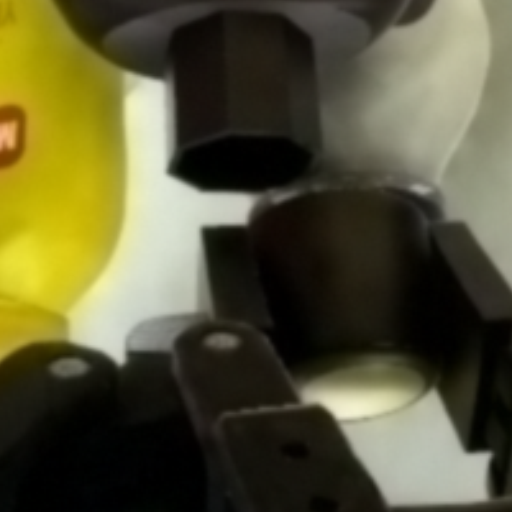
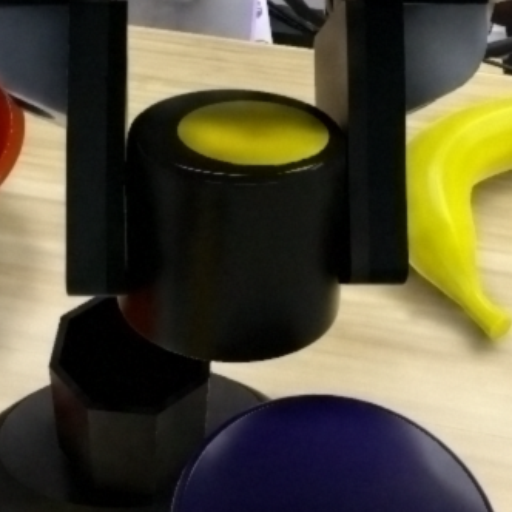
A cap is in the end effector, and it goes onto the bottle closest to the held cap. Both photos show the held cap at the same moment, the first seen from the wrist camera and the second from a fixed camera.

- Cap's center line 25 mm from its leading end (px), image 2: [236, 136]
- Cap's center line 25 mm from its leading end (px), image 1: [349, 381]
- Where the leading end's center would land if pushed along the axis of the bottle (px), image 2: [222, 354]
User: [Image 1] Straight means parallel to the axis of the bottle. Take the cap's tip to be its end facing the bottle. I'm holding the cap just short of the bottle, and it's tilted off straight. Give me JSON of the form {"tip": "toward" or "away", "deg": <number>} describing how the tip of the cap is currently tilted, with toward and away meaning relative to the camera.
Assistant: {"tip": "away", "deg": 13}
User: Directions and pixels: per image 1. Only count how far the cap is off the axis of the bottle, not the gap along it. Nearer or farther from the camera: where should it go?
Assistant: nearer
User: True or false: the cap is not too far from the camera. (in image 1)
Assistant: False
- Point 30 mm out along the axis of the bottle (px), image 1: [252, 339]
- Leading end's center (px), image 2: [227, 293]
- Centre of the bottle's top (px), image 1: [244, 164]
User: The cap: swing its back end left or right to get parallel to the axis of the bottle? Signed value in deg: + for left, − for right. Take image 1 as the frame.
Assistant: +2
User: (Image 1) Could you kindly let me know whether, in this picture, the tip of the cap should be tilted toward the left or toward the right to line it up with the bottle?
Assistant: The tip should be tilted toward the right.
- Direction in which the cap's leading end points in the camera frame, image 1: [0.00, -0.70, 0.72]
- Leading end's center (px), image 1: [332, 244]
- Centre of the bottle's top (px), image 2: [132, 347]
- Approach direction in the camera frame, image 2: [-0.02, 0.70, 0.71]
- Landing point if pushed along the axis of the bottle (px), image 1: [325, 166]
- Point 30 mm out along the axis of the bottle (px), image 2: [129, 204]
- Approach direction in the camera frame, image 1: [0.00, -0.84, 0.54]
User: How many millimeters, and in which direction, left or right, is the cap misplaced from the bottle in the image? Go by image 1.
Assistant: 14 mm, right
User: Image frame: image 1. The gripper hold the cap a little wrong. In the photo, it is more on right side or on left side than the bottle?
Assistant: Right side
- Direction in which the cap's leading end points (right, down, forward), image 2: [-0.01, 0.85, 0.53]
